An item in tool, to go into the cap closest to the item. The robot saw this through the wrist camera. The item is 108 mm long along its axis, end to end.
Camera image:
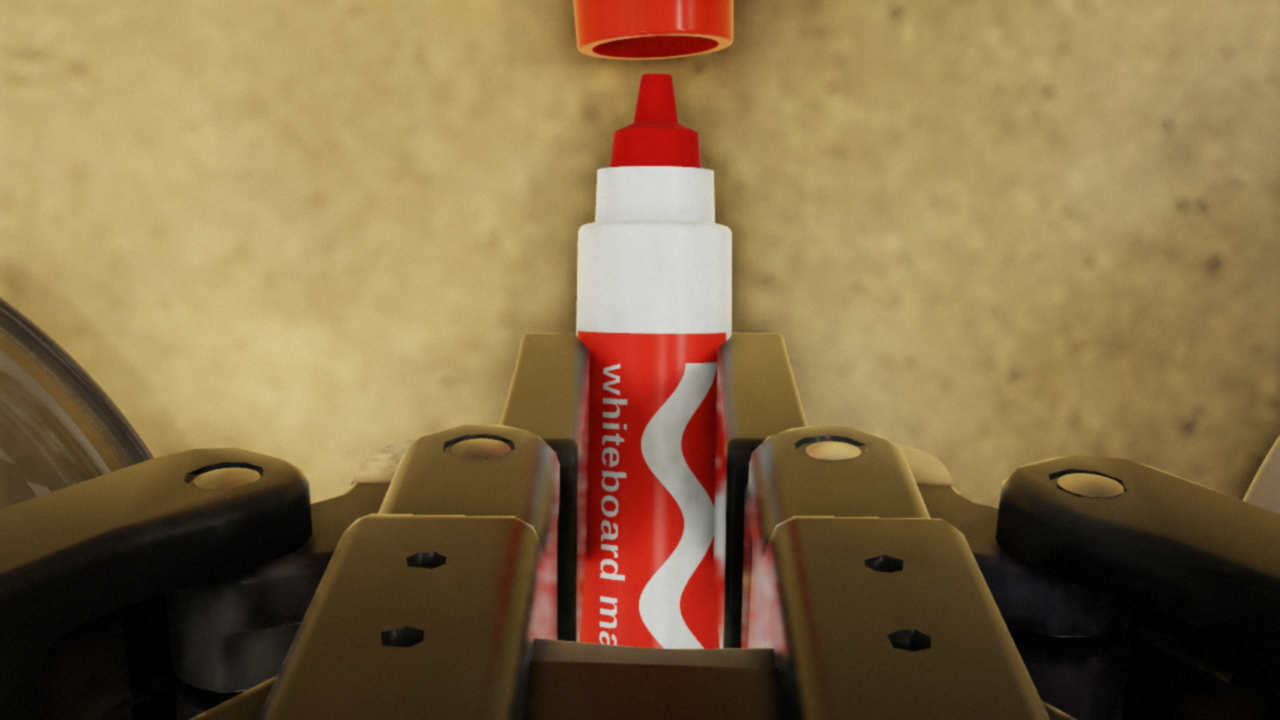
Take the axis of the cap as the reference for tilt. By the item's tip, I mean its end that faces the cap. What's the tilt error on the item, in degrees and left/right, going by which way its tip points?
3.2° right
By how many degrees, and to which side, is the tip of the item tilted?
3.2° to the right
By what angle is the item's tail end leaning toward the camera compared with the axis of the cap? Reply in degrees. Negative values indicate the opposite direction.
0.0
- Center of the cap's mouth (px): (655, 47)
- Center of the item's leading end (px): (656, 75)
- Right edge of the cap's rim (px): (719, 43)
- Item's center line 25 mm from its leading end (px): (654, 312)
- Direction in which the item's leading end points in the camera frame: [0.01, -1.00, -0.05]
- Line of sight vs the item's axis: 81.8°
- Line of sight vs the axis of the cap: 80.6°
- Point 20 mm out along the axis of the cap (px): (664, 237)
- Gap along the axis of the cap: 2.9 mm
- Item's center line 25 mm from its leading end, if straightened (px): (667, 312)
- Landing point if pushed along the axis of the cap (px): (655, 47)
